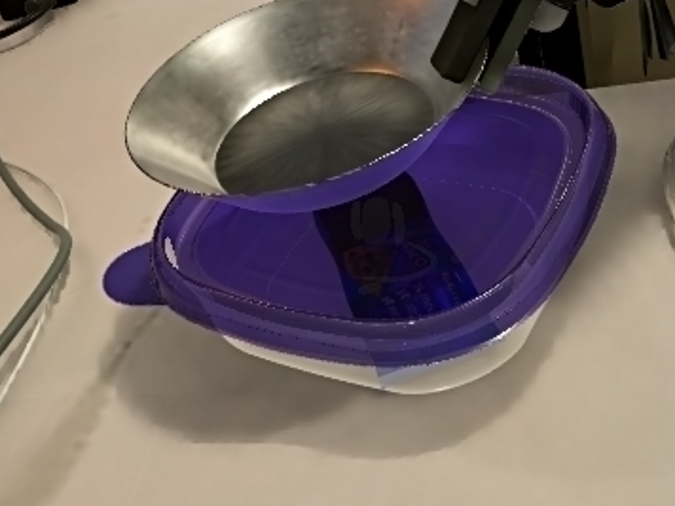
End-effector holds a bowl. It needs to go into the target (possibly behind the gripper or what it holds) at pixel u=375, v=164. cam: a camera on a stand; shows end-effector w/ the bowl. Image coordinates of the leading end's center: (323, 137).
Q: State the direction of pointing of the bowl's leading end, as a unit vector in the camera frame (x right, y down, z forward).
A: [0.26, 0.78, 0.56]
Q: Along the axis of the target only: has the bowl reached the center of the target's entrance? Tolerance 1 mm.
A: No
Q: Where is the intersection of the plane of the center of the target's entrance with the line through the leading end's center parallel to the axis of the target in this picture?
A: (339, 187)
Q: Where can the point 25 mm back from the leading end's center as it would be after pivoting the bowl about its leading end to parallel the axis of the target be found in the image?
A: (305, 81)
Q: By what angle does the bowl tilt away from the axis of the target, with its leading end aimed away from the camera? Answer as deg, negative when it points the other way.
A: +1
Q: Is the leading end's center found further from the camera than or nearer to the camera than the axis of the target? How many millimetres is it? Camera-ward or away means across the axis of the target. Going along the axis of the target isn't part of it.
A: Nearer, 7.4 mm
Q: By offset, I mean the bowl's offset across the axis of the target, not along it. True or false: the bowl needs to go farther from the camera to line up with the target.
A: True
